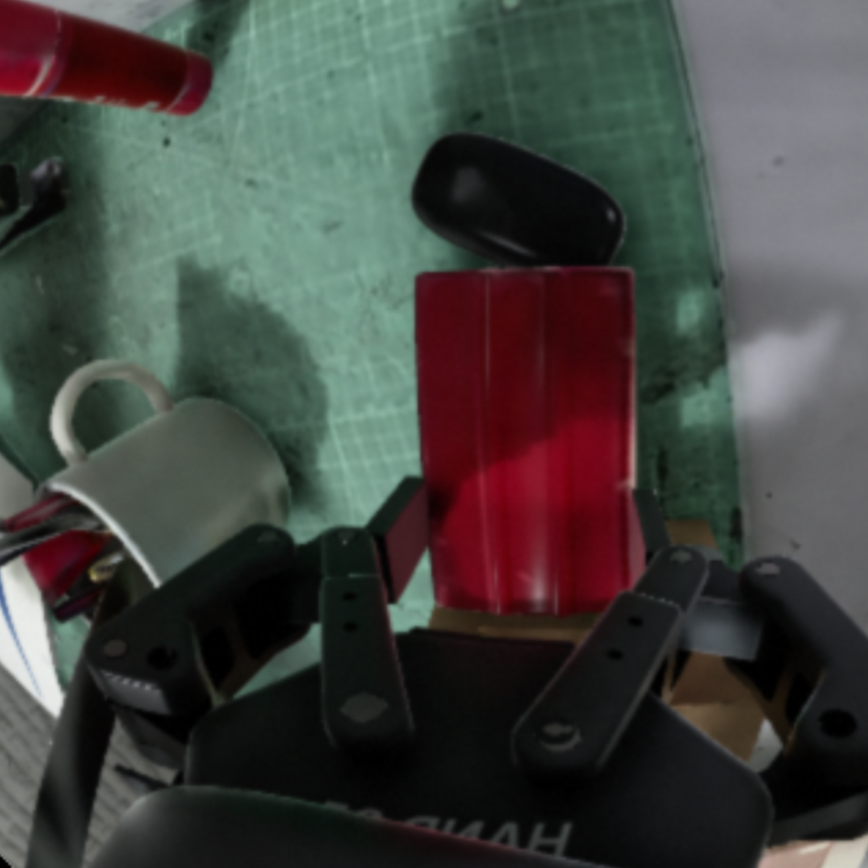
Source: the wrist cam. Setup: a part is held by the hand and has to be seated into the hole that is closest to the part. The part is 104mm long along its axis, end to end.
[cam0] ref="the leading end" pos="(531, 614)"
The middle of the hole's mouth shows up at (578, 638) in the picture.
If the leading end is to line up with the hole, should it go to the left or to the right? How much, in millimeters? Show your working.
Leading end at (531, 614), hole at (578, 638)
Gap along the axis ≈ 8.1 mm
Pushed straight in, it lands at (533, 631)
Its miss has a component of 44.5 px to the left
Scale that way ≈ 3.19 px/mm
Offset = 44.5 / 3.19 = 13.9 mm
Answer: 13.9 mm right

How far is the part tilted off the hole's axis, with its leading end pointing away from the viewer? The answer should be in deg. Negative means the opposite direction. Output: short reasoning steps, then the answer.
Leading end at (531, 614)
50 mm back along its center line: (524, 461)
If it were straight, that would be at (523, 474)
The difference has a component of 16.5 px away from the viewer
At about 1.65 px/mm, that's 16.5 / 1.65 = 10.0 mm
Its back end leans asin(10.0 / 50) = 12° that way, so its leading end points toward the viewer
Answer: -12

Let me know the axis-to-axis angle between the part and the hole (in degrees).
12
